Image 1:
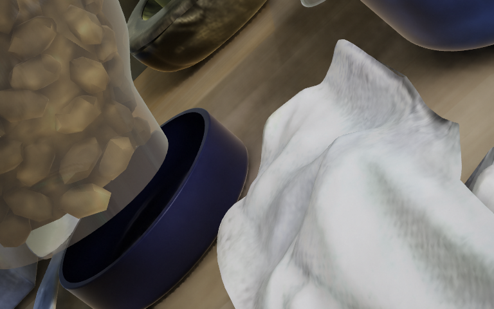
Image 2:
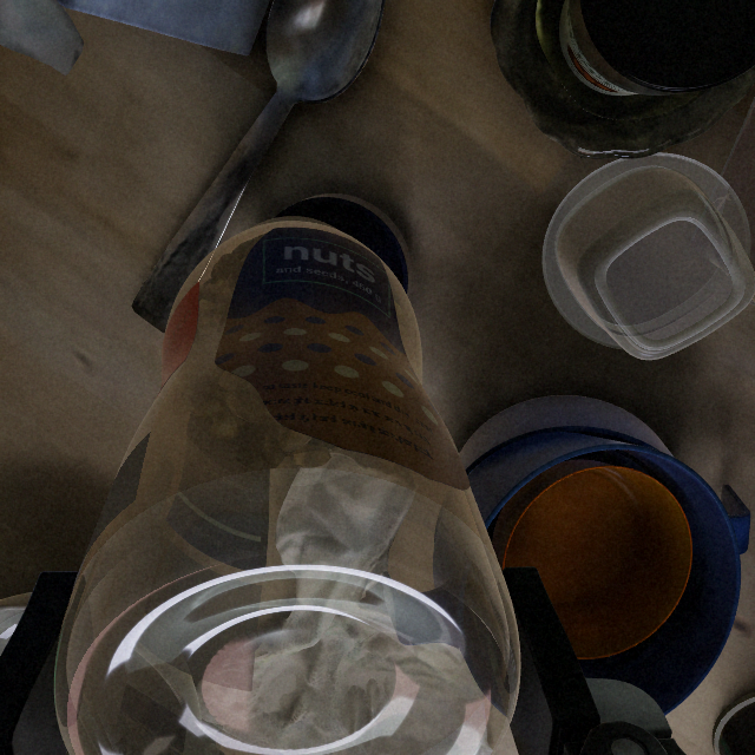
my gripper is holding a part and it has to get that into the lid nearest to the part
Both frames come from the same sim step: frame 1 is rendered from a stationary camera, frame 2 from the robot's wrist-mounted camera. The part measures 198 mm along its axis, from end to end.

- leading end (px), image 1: (76, 196)
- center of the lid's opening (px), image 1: (132, 194)
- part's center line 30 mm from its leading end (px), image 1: (14, 111)
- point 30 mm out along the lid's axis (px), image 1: (52, 131)
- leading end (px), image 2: (294, 291)
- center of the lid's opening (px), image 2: (328, 278)
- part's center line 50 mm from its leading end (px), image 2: (294, 341)
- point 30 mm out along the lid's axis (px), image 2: (311, 295)
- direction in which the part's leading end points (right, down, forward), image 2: [-0.10, -0.44, 0.89]
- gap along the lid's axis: 13.7 mm
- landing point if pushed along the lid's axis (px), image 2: (303, 284)
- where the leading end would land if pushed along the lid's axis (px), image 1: (113, 224)

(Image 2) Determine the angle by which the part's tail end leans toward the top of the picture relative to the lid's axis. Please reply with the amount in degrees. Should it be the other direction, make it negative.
-7

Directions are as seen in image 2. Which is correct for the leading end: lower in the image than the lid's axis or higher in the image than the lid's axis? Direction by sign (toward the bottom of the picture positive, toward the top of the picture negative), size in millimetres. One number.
2.6

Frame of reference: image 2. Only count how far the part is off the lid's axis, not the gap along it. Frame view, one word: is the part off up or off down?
down

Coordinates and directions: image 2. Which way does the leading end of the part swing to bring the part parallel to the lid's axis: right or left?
right

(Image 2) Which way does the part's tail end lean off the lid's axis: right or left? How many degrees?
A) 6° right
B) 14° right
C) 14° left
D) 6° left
B
